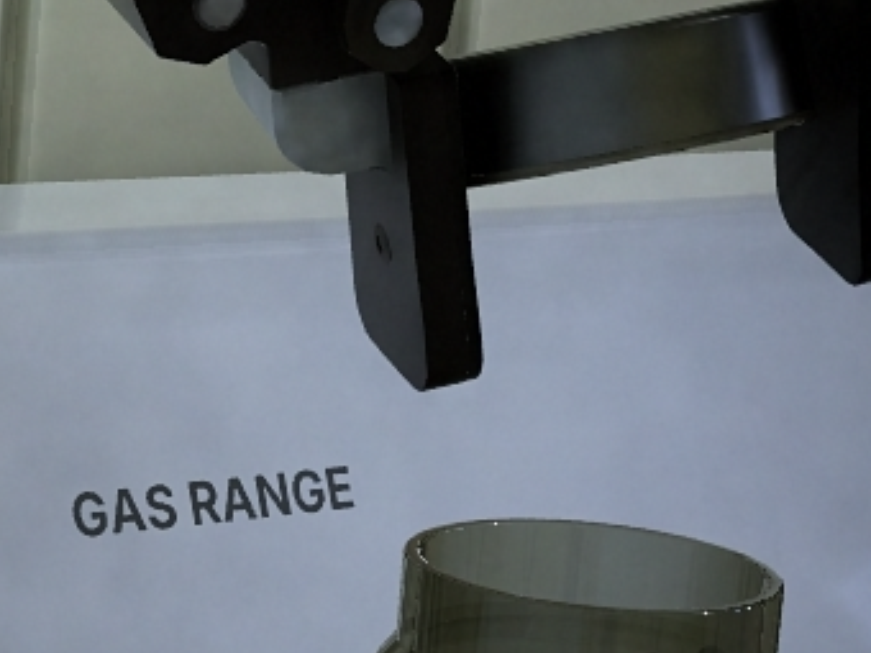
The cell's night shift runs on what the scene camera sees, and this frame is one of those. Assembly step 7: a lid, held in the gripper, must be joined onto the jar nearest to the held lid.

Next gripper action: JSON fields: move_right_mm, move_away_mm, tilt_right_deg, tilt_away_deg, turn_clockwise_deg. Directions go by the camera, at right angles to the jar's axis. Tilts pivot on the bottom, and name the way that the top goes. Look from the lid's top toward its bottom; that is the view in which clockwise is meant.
{"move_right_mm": 2.8, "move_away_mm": -18.2, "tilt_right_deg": 16, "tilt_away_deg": -6, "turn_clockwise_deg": 0}
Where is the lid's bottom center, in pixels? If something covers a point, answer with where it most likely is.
(608, 156)
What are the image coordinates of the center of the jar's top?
(593, 563)
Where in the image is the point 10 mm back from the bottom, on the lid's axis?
(591, 65)
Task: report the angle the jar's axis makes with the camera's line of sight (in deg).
77°
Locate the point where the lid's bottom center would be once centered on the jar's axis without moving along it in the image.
(632, 184)
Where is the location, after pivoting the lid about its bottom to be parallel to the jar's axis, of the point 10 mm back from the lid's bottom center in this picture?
(617, 65)
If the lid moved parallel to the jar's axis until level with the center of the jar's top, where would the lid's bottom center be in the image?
(571, 522)
